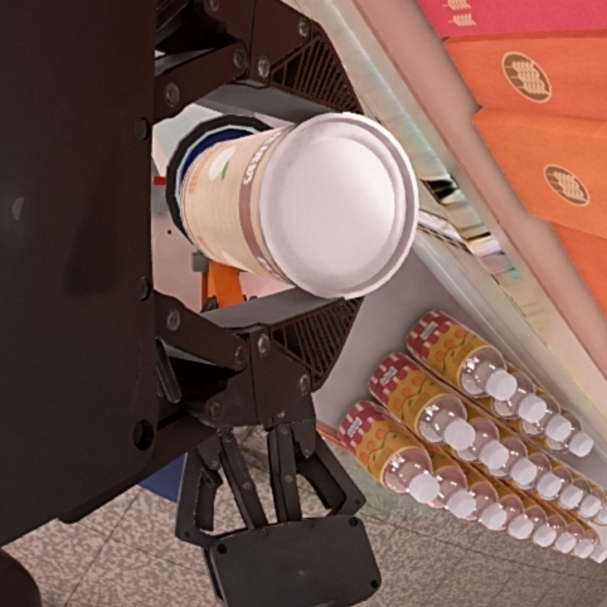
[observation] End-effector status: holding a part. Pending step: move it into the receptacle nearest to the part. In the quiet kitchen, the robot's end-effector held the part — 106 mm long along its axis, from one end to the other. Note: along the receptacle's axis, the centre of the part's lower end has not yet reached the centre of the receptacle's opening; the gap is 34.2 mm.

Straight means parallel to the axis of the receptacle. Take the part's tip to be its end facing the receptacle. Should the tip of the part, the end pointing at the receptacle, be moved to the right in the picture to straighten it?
Yes

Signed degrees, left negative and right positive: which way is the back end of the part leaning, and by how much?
+8.9°

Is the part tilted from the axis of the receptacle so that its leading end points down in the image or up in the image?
down

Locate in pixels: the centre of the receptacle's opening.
(233, 186)

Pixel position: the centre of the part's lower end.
(238, 202)

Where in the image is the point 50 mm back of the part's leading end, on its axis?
(277, 203)

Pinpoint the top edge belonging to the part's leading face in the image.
(228, 140)

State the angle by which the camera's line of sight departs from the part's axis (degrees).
19.7°

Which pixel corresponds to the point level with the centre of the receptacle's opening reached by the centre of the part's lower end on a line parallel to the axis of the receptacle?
(225, 189)

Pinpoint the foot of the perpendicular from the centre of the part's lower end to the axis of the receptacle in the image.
(247, 199)
